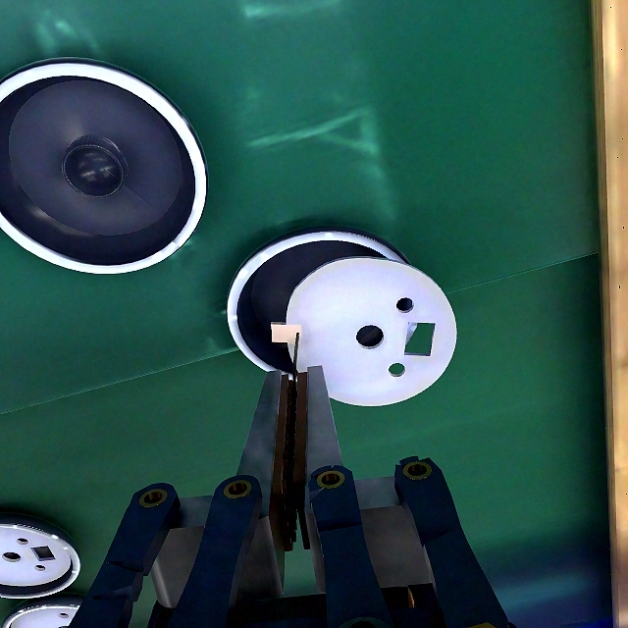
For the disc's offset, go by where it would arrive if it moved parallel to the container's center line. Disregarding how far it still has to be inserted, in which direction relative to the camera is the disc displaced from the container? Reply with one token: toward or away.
toward

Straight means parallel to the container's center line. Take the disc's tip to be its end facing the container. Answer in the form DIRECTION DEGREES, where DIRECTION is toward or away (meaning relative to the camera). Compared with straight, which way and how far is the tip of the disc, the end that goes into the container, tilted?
away 11

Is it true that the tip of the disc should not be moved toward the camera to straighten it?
No

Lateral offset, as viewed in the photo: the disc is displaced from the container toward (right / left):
Right
